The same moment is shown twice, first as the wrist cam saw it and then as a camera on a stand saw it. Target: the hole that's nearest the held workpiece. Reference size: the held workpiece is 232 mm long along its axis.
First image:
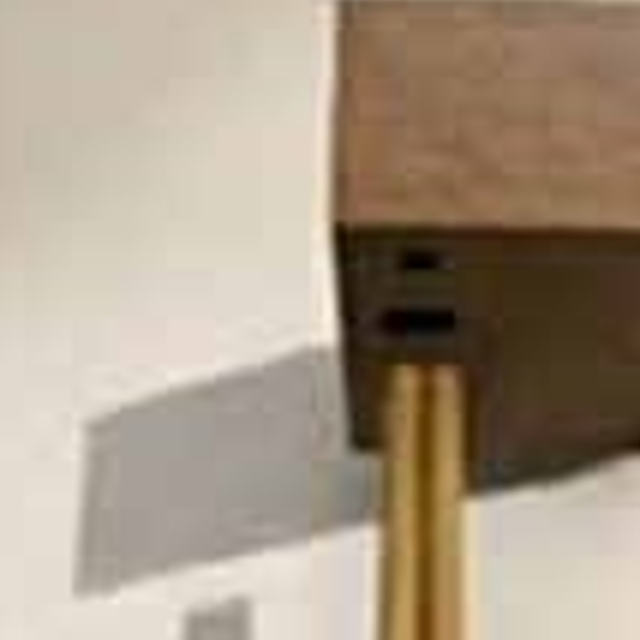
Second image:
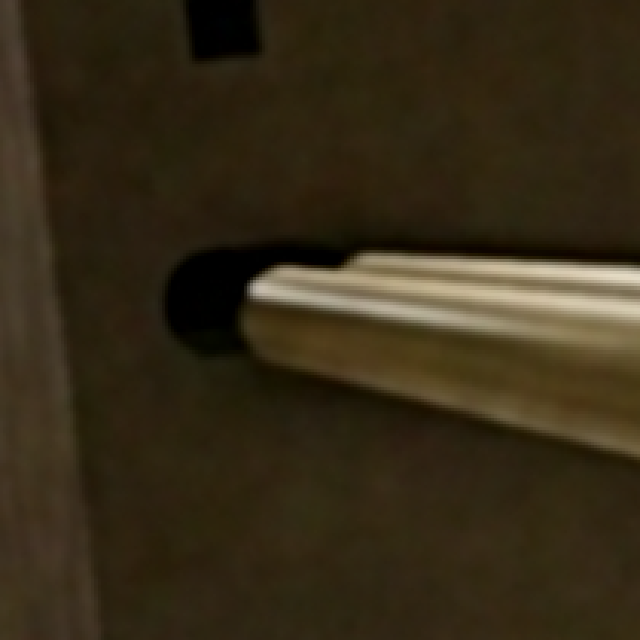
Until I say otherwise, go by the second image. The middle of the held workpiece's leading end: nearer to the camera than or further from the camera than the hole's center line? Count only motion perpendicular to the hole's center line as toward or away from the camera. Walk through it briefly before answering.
The second image: leading end at (323, 308), hole at (258, 296)
The first image: leading end at (423, 372), hole at (418, 321)
Let g be the gap along the axis, d the offset away from the second image's camera, and s the offset downward in the second image
s ≈ 0.4 mm
In the second image it looks 3.7 mm out along the axis: 0.34 g + 0.94 d = 3.7
In the first image it looks 7.6 mm out along the axis: 0.86 g + 0.11 d + 0.51 s = 7.6
Solving: g = 8.5 mm, d = 0.9 mm
=> Further
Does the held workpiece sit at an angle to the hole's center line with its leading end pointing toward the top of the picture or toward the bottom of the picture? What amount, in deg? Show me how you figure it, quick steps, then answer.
Leading end at (323, 308)
20 mm back along its center line: (471, 329)
If it were straight, that would be at (473, 320)
The difference has a component of 9.7 px toward the bottom of the picture
At about 20.59 px/mm, that's 9.7 / 20.59 = 0.5 mm
Its tail end leans asin(0.5 / 20) = 1° that way, so its leading end points toward the top of the picture
=> Up, 1°
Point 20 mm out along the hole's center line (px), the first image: (418, 440)
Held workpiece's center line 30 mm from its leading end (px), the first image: (421, 562)
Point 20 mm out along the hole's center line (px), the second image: (390, 306)
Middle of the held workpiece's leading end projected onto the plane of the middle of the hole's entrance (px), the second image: (271, 303)
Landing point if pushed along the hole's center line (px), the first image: (423, 323)
